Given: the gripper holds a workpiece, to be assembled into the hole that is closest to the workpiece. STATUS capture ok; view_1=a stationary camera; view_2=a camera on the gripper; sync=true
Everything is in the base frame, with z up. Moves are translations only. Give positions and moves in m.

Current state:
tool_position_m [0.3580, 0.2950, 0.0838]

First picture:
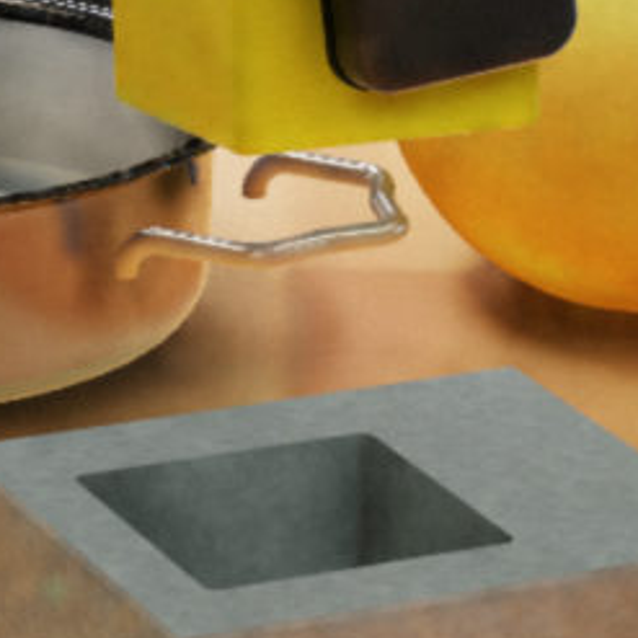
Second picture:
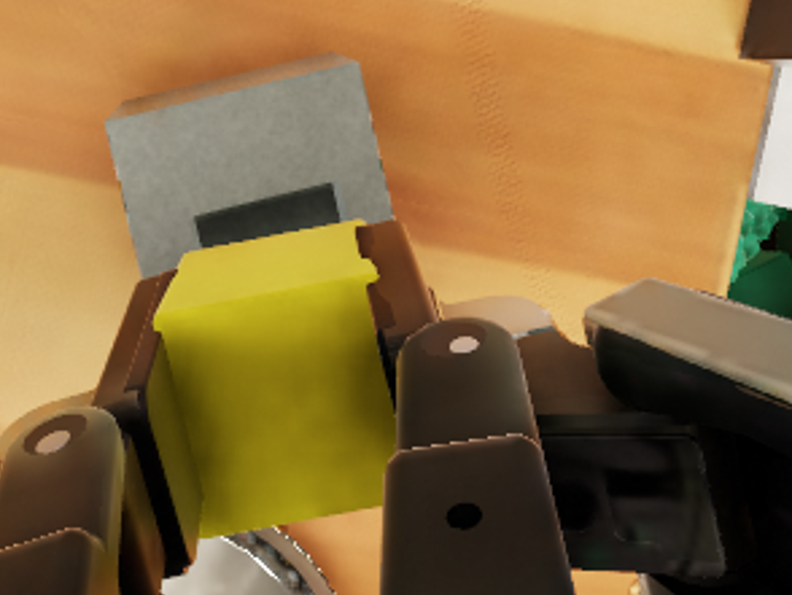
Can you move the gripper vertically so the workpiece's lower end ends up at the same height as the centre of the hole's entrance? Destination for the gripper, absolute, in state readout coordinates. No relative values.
[0.3580, 0.2950, 0.0470]
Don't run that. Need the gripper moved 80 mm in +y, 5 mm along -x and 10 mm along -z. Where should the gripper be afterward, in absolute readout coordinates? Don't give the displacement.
[0.3530, 0.3750, 0.0738]
